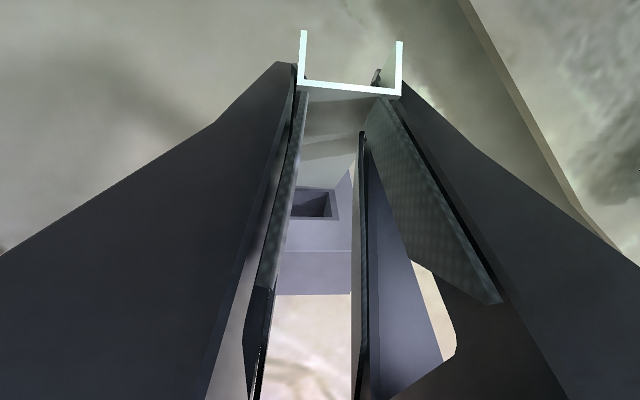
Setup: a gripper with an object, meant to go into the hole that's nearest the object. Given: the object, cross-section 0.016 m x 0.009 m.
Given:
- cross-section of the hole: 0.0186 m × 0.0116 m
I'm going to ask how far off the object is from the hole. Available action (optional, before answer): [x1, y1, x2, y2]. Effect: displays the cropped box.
[160, 0, 490, 330]
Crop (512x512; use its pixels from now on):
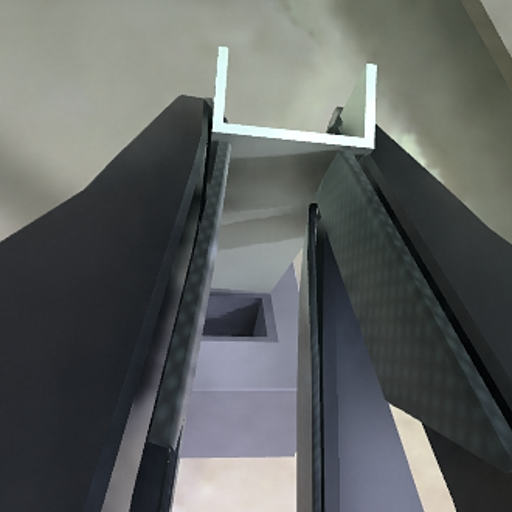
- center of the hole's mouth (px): [223, 315]
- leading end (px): [235, 269]
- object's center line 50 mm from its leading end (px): [264, 187]
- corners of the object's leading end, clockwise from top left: [199, 246], [272, 252], [270, 292], [196, 286]
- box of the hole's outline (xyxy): [179, 295, 267, 337]
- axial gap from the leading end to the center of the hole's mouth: 7.8 mm
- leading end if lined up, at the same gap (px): [227, 291]
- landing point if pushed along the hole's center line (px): [230, 294]
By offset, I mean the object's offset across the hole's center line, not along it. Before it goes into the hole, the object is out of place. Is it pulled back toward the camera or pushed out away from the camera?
Pushed out
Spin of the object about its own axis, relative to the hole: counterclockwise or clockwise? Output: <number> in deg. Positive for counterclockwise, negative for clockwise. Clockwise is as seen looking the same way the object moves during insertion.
-4.8
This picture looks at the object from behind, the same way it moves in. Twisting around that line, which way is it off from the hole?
Clockwise.
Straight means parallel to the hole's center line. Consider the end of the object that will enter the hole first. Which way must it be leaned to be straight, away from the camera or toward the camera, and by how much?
Toward the camera, 33.1°
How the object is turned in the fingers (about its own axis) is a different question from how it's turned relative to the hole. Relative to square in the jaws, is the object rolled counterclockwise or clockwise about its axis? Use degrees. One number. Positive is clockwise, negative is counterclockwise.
-1.7
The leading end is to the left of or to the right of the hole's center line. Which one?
right
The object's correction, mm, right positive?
-0.8 mm
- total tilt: 33.2°
